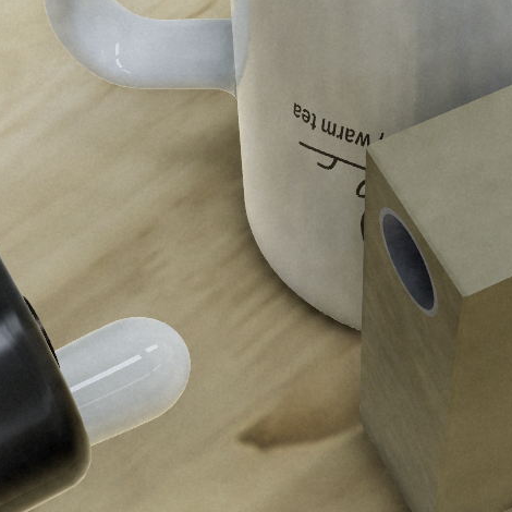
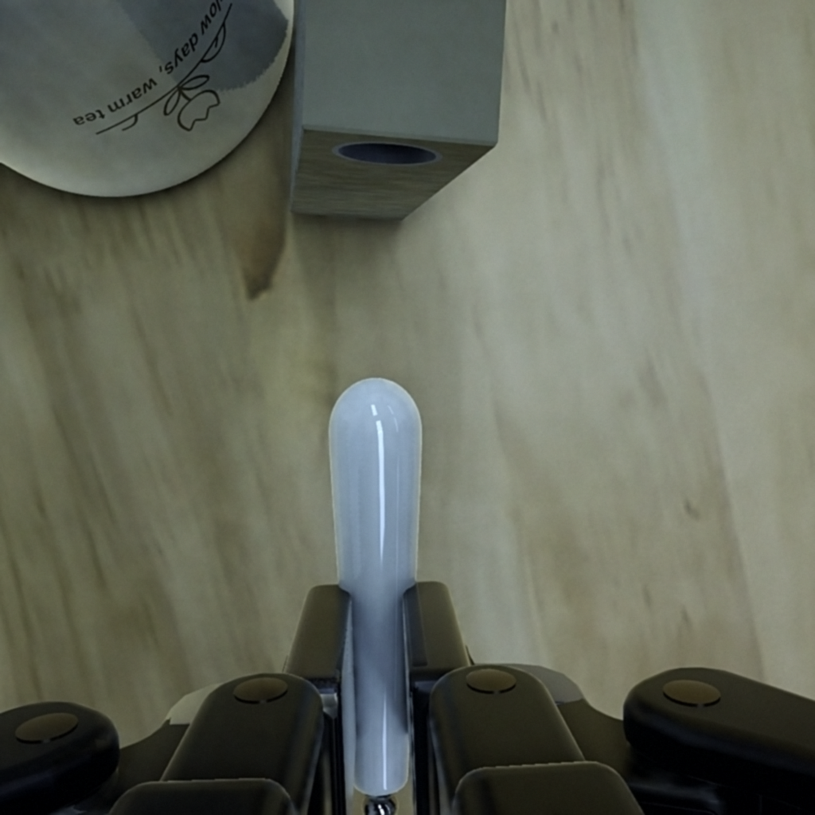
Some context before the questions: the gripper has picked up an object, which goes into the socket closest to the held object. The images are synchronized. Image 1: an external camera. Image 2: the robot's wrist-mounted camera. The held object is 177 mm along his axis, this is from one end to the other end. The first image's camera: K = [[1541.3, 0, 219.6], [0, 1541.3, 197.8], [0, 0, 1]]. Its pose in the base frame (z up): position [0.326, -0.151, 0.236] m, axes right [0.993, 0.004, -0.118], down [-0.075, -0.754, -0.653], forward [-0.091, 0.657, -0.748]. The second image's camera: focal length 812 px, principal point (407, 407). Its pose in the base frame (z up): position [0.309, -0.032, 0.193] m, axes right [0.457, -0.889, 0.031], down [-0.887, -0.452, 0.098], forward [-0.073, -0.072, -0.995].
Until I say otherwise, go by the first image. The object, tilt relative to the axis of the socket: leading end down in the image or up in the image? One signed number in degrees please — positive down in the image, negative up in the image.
-1
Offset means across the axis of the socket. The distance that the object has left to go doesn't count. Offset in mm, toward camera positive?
1.8 mm
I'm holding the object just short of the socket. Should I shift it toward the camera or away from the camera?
I should shift it away from the camera.
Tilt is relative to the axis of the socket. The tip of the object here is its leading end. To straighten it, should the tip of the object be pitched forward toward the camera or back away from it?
The tip should be pitched forward toward the camera.
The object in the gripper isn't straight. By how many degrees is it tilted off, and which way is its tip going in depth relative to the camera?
4°, tip away from the camera
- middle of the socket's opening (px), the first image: (407, 261)
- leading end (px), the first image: (185, 345)
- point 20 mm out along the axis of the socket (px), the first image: (273, 320)
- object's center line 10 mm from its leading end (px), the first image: (115, 378)
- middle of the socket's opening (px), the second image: (387, 154)
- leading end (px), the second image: (374, 378)
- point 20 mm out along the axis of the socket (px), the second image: (380, 293)
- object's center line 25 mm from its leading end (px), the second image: (376, 547)
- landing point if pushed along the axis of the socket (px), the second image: (385, 150)
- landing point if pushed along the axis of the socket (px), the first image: (406, 249)
